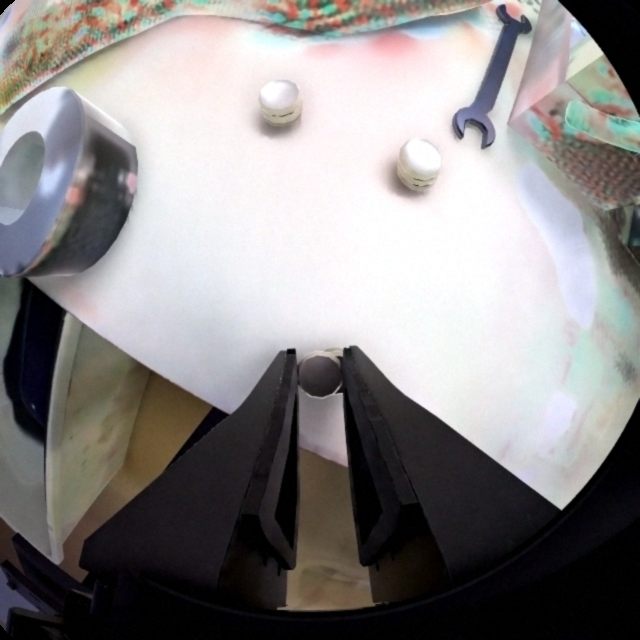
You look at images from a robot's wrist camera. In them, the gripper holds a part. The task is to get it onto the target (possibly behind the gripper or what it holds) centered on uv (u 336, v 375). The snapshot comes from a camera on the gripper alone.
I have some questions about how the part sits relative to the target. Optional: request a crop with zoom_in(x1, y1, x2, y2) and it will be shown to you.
zoom_in(250, 320, 390, 460)
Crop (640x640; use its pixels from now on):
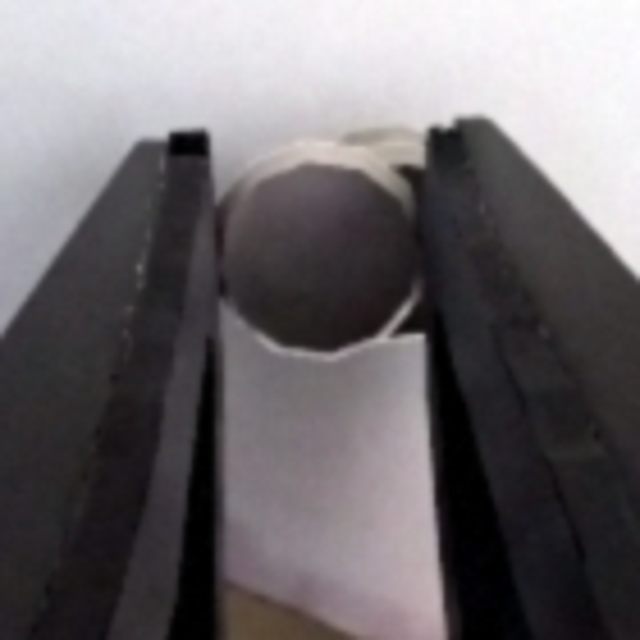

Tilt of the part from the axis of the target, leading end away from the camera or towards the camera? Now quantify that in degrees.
4° away

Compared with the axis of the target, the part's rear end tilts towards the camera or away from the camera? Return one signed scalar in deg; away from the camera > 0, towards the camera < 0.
-4

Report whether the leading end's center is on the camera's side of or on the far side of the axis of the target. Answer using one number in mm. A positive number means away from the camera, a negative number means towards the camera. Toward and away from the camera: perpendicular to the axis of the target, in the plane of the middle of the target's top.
-2.5

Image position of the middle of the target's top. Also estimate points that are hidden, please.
(397, 253)

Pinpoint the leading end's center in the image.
(318, 244)

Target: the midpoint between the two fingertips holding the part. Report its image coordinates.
(317, 196)

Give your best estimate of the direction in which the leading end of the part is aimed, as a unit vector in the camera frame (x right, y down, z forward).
[-0.02, -0.07, 1.00]

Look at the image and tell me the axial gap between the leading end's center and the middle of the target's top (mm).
3.0

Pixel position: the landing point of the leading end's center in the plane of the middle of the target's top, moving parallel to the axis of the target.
(318, 232)
